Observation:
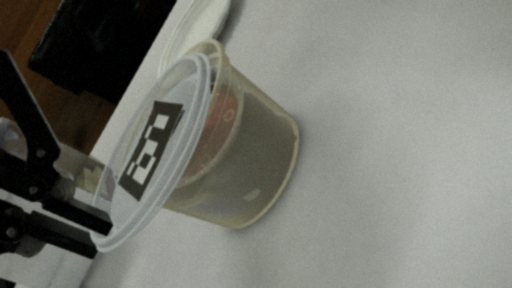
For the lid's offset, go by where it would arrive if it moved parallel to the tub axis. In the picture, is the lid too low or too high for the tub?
It's too low in the picture.
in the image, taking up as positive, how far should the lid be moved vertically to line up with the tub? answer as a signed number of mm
+19.2 mm
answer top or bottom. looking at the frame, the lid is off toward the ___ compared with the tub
bottom
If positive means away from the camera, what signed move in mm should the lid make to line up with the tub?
+27.4 mm
